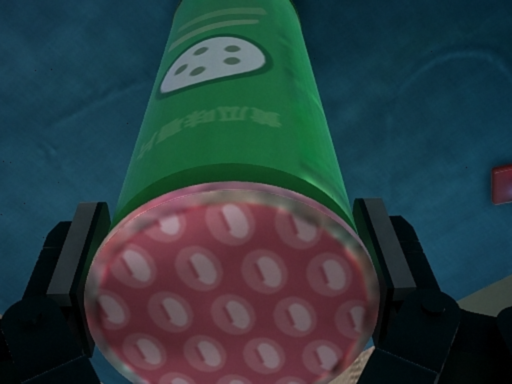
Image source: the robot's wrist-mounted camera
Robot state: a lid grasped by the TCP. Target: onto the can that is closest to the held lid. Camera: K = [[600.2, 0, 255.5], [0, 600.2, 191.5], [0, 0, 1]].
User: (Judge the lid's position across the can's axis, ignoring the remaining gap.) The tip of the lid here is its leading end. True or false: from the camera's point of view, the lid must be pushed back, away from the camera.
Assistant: True

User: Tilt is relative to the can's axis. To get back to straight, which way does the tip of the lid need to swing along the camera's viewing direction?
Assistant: Toward the camera

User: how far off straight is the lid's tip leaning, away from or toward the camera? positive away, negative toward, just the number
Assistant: +3°
